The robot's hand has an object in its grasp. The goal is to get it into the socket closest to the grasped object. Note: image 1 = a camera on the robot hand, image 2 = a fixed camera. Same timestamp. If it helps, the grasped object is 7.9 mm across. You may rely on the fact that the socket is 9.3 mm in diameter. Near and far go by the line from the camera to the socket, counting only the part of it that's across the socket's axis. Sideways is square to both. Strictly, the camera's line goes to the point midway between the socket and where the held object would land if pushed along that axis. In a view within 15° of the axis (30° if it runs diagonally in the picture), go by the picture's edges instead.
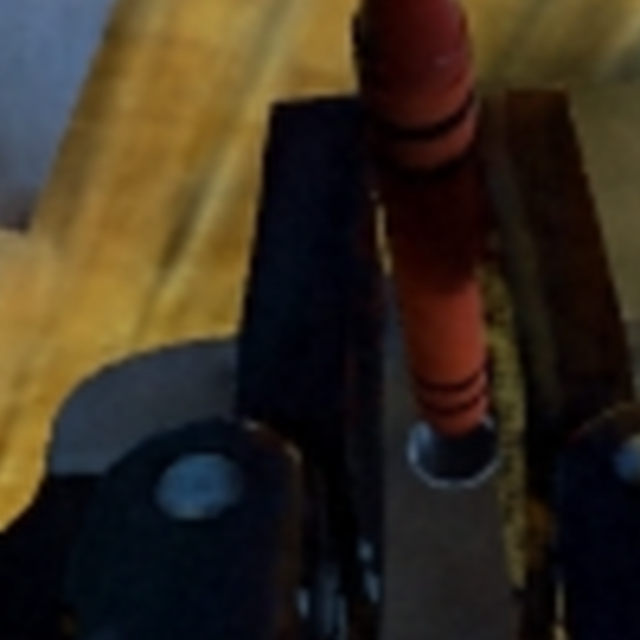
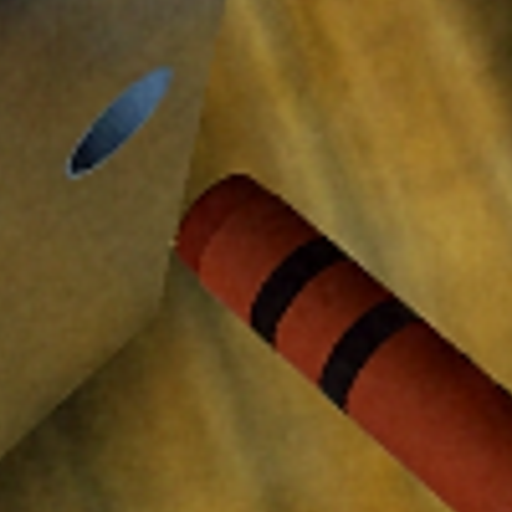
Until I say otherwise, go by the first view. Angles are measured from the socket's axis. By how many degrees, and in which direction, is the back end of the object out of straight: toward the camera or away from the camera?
14.7°, toward the camera

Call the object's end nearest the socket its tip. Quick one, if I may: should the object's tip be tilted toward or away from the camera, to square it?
Toward
